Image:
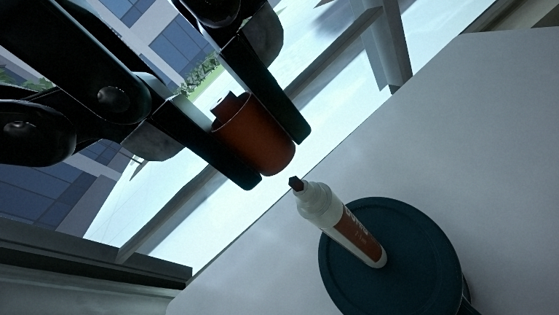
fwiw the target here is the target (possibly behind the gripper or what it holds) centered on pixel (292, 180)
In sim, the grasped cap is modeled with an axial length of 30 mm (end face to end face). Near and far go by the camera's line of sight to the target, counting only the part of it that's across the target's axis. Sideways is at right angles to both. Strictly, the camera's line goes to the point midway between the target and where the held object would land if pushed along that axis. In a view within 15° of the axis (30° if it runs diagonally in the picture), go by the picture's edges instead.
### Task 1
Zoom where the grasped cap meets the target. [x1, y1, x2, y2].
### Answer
[220, 90, 350, 220]
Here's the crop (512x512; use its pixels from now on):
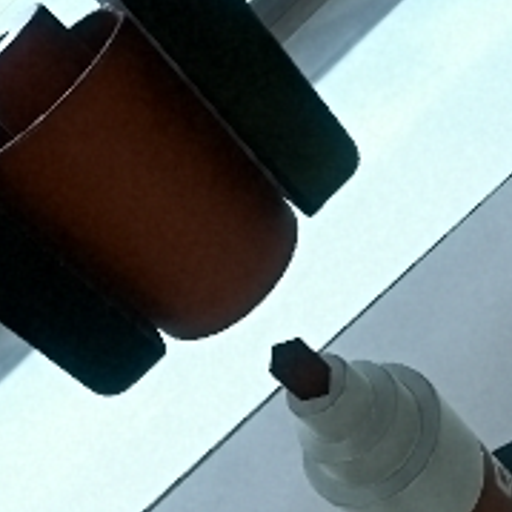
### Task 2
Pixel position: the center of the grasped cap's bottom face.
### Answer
[225, 267]
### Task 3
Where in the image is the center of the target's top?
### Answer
[283, 354]
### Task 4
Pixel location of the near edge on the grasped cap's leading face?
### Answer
[265, 302]
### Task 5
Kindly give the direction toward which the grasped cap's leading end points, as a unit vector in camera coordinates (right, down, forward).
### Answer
[0.60, 0.60, 0.53]
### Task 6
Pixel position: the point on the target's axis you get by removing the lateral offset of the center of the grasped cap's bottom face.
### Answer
[242, 316]
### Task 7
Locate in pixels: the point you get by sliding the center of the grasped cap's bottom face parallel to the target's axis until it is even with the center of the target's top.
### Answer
[264, 305]
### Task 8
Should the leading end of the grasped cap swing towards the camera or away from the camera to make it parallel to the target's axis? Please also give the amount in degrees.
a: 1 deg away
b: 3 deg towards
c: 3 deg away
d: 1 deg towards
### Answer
c
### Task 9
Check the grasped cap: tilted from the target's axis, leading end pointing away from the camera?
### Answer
no
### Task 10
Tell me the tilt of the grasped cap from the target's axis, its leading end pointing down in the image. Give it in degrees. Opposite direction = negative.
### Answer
+1
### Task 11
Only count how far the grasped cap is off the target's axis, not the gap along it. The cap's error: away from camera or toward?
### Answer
Away from the camera.
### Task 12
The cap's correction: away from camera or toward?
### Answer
Toward the camera.
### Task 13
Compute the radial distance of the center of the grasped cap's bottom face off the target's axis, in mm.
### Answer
8 mm
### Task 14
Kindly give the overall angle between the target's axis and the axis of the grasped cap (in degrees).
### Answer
3 deg
